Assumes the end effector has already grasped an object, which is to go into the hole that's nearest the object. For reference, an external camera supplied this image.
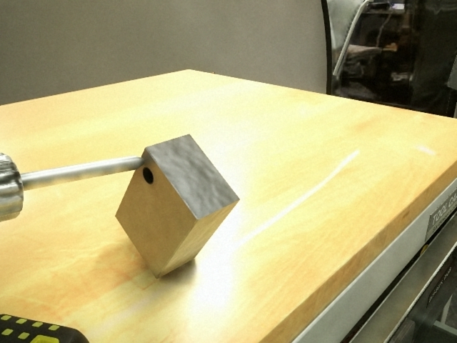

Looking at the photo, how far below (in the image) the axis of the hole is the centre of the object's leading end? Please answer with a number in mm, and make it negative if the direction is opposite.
-6.9
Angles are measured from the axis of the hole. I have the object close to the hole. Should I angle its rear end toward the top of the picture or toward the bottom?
Bottom
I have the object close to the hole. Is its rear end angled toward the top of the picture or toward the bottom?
Top
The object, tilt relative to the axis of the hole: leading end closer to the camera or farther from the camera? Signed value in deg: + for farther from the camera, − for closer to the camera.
4.4
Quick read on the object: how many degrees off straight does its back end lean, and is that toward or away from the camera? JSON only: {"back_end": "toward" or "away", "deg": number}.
{"back_end": "toward", "deg": 4.4}
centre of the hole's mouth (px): [148, 175]
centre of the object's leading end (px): [142, 161]
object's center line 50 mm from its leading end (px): [30, 178]
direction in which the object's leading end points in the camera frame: [0.68, -0.14, 0.72]
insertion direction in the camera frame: [0.70, -0.29, 0.66]
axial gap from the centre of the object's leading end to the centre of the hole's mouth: 0.4 mm
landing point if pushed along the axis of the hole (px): [143, 161]
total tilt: 9.0°
